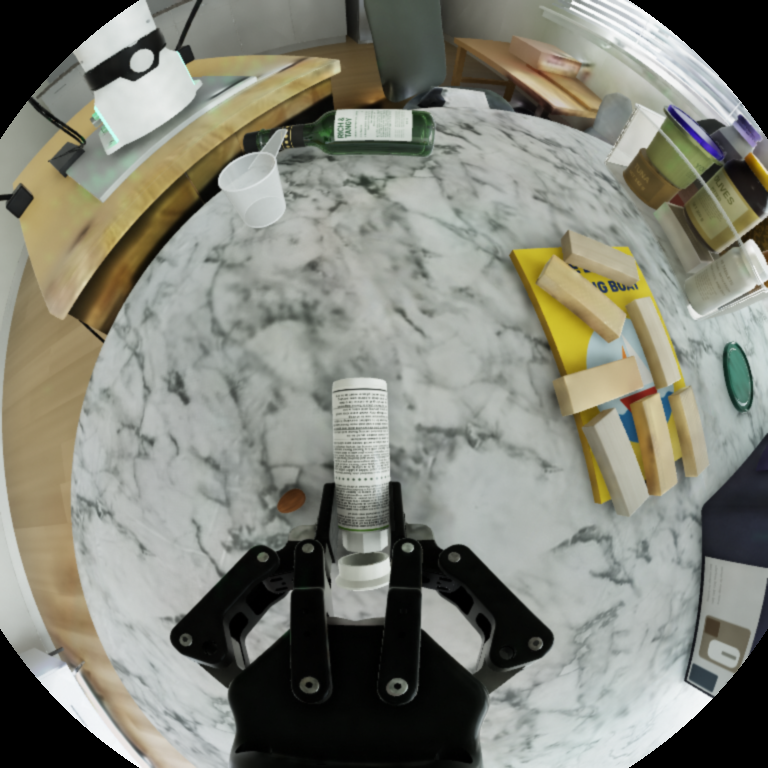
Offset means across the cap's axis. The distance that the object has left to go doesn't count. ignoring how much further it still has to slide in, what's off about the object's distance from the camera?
it's too close

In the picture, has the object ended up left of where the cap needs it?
No

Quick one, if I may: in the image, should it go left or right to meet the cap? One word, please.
left

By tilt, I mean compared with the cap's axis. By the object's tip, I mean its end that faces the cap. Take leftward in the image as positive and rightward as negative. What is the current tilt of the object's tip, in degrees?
5°

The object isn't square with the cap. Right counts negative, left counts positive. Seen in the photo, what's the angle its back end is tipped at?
-5°

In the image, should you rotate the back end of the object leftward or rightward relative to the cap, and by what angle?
Leftward, 5°

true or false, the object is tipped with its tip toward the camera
false

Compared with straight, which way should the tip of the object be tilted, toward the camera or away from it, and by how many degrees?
Toward the camera, 6°
